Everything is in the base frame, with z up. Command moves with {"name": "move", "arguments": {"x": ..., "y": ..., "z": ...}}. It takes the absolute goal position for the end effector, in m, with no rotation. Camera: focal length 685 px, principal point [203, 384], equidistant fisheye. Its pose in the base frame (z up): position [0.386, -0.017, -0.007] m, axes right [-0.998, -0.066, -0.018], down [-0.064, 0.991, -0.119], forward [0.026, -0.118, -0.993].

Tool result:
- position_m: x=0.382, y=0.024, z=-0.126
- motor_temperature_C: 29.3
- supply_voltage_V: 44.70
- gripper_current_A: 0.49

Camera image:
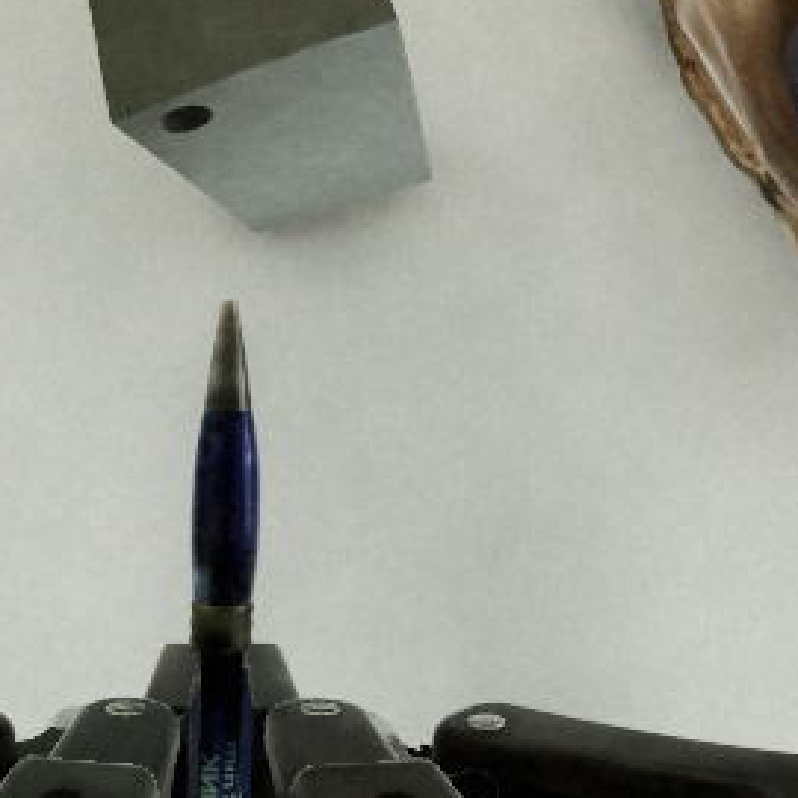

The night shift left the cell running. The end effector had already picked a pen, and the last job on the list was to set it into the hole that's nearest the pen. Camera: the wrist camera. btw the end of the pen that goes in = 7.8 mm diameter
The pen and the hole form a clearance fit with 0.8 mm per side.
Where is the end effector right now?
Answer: x=0.382, y=0.024, z=-0.126
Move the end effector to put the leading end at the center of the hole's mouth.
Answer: {"name": "move", "arguments": {"x": 0.392, "y": -0.008, "z": -0.120}}
